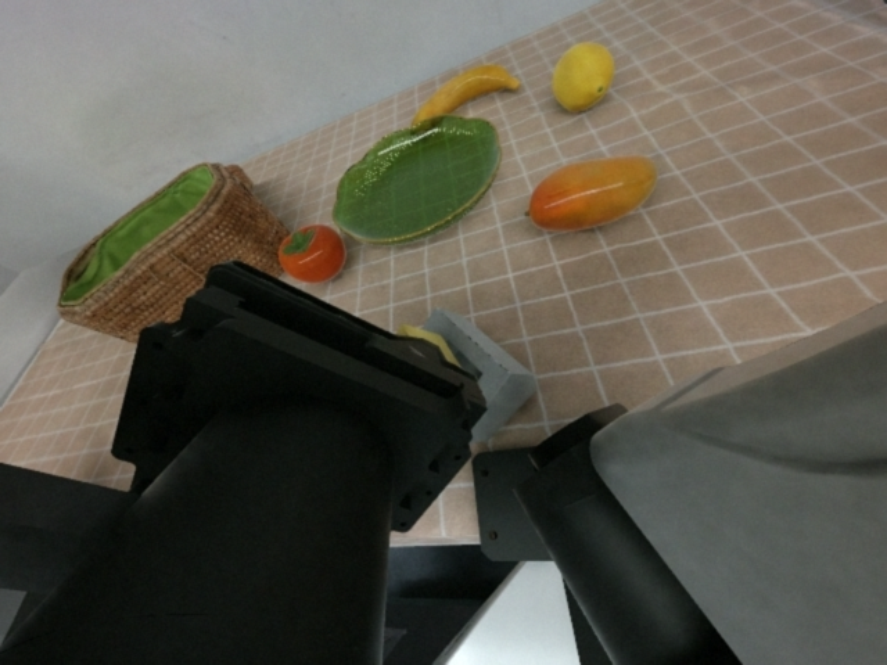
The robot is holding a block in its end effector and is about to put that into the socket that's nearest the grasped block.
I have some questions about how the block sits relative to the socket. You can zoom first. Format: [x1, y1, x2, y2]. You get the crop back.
[360, 290, 540, 470]
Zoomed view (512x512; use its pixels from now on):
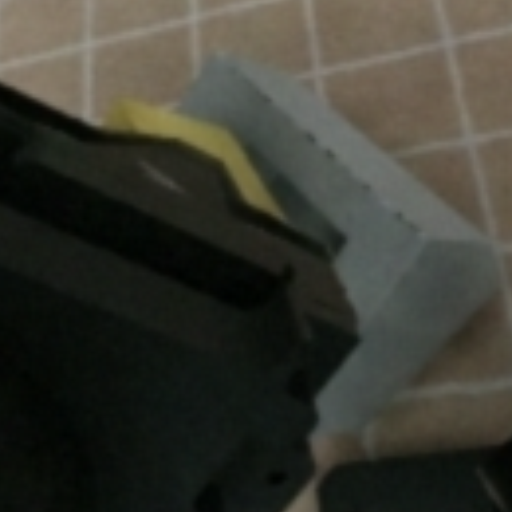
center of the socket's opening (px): [256, 248]
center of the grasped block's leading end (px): [217, 225]
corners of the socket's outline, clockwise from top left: [249, 141], [351, 239], [263, 363], [175, 257]
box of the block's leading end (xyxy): [156, 128, 289, 329]
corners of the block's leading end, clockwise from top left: [228, 128], [289, 218], [204, 329], [156, 230]
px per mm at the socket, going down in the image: 4.0
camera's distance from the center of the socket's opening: 20.7 cm
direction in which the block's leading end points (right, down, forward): [0.74, 0.29, 0.61]
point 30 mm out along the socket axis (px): [177, 247]
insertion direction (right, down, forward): [0.62, 0.14, 0.77]
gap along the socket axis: 13.2 mm
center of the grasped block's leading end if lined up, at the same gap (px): [224, 248]
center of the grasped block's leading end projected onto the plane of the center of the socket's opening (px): [249, 227]
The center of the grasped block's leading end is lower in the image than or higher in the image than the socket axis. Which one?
higher
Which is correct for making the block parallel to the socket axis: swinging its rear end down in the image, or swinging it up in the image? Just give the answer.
down
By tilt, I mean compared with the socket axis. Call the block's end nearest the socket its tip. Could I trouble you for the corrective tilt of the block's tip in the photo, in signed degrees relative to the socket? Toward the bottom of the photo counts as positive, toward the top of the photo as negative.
-10°
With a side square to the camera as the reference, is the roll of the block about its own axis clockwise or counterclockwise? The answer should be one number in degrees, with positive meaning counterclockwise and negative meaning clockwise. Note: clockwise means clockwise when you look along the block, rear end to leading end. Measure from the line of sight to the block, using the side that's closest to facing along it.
-31
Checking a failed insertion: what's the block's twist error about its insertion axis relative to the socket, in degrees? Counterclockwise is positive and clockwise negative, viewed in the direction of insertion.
-3°
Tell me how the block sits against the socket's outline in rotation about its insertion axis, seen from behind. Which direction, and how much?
Clockwise, 3 degrees
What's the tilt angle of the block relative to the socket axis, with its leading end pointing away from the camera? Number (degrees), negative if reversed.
-11
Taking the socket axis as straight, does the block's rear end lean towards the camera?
no
